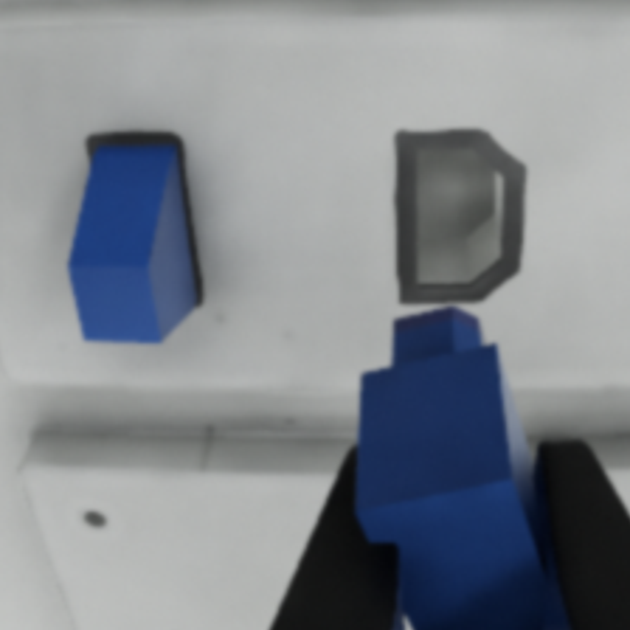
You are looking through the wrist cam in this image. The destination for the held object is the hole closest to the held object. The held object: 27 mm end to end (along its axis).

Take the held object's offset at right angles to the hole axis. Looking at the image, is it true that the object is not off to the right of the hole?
Yes

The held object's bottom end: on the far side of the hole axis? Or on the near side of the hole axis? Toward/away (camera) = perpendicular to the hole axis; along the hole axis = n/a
Far side

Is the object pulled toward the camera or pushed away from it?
pushed
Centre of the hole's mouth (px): (459, 221)
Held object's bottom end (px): (455, 376)
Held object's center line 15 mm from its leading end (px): (462, 482)
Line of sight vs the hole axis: 30 degrees
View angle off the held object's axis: 38 degrees
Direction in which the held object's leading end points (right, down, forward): [-0.06, -0.48, 0.88]
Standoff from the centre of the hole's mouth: 24 mm
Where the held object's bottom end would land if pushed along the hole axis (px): (449, 248)
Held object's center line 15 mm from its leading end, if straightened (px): (460, 482)
